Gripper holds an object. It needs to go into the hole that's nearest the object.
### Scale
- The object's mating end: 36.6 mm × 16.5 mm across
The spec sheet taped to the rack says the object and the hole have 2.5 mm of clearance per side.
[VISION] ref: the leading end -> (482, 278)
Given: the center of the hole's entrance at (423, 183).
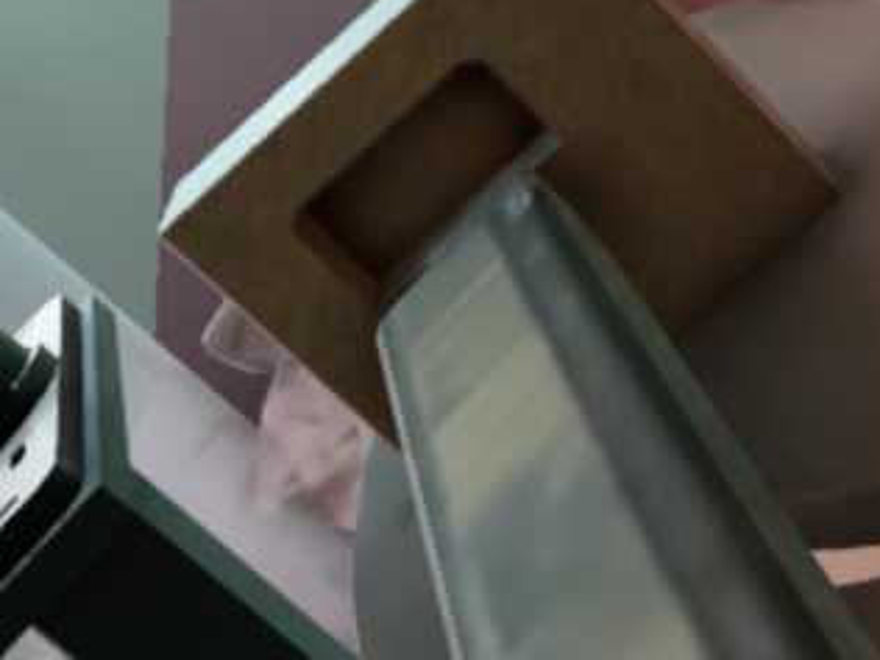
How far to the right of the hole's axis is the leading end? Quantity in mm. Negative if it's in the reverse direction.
9
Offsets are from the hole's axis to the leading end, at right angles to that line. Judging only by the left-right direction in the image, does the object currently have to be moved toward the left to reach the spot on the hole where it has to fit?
Yes
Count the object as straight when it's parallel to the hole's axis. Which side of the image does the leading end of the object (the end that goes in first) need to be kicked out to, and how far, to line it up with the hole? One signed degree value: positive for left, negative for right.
-11.5°
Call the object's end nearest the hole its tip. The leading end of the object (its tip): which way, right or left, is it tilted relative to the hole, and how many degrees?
Left, 11.5°
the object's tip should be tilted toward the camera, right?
yes
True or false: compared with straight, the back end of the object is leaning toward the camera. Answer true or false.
true
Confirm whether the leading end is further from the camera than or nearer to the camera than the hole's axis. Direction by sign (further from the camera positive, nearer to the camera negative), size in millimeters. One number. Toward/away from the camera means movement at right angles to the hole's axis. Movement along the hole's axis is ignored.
15
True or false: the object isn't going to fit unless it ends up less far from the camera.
True
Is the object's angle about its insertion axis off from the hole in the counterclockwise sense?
Yes.
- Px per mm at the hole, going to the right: 6.3
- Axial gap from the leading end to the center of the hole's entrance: 4 mm
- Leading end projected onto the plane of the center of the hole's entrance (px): (481, 266)
